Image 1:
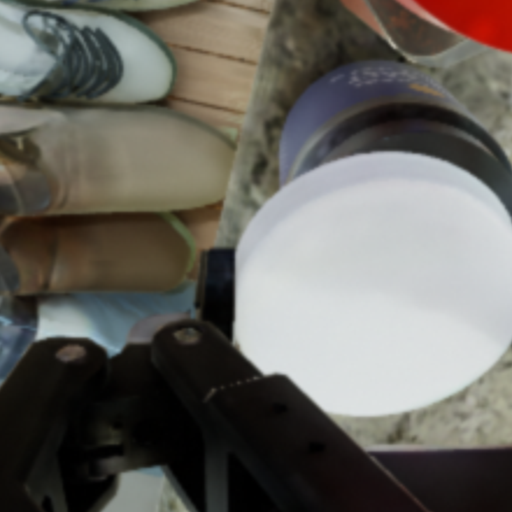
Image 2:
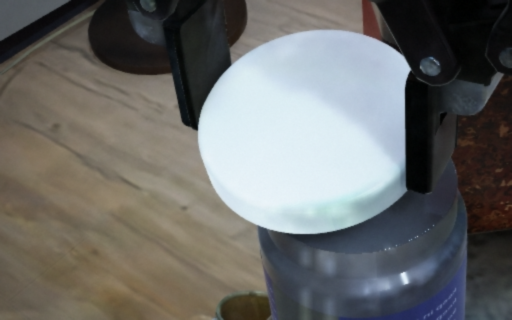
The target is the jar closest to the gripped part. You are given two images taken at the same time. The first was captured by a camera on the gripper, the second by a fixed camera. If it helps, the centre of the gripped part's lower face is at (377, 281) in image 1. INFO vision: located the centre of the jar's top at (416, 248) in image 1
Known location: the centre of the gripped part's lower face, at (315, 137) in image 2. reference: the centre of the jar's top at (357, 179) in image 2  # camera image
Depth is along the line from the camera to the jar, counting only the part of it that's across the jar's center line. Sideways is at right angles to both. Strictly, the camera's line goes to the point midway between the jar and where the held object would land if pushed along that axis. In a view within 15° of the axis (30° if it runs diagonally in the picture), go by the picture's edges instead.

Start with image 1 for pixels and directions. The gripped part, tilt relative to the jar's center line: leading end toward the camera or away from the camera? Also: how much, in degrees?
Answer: toward, 11°
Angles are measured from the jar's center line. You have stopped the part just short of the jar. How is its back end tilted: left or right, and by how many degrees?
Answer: Left, 5°
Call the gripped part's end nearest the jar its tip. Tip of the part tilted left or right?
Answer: Right
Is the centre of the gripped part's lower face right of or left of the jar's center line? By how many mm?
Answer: left, 11.3 mm
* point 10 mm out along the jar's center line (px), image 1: (424, 266)
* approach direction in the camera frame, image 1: [-0.01, -0.49, 0.87]
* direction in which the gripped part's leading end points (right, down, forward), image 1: [-0.01, -0.66, 0.75]
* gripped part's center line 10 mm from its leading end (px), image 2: (310, 115)
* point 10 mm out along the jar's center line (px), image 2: (356, 153)
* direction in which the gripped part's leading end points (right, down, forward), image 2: [0.20, 0.59, 0.78]
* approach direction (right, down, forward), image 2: [0.11, 0.74, 0.66]
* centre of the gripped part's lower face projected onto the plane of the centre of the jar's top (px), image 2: (319, 173)
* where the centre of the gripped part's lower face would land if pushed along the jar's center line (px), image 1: (369, 255)
